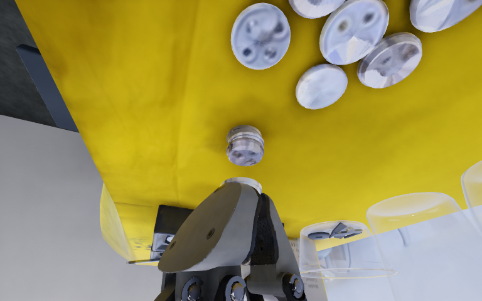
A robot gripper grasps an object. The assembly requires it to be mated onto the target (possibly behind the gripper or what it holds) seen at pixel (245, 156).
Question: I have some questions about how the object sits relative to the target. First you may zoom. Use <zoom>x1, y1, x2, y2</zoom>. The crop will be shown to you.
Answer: <zoom>190, 110, 290, 210</zoom>
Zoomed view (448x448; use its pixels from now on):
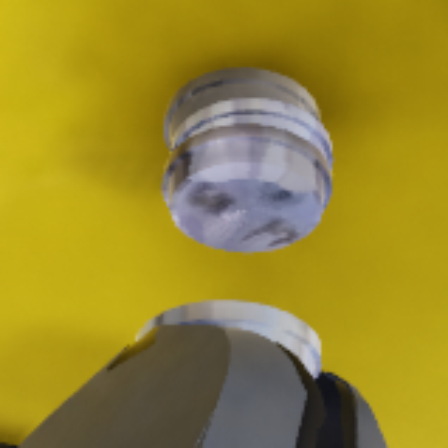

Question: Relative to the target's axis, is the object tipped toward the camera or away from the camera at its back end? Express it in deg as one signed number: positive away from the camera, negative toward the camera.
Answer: -0.5
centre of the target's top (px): (246, 210)
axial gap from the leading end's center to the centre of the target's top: 20.0 mm
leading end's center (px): (227, 345)
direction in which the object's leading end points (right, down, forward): [0.03, -0.78, 0.63]

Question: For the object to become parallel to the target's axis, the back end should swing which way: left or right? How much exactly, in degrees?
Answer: right, 0.6 degrees
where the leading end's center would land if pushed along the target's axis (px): (230, 229)
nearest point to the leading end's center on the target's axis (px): (245, 328)
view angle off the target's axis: 53.5 degrees

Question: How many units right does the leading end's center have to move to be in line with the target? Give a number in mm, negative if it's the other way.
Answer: 2.4

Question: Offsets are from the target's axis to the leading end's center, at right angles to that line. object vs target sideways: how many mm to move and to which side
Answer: 2.4 mm, right

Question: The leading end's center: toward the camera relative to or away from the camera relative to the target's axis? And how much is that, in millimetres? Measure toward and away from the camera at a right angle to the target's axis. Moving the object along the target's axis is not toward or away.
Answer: away, 4.9 mm

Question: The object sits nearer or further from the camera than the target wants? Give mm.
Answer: Further, 4.9 mm.
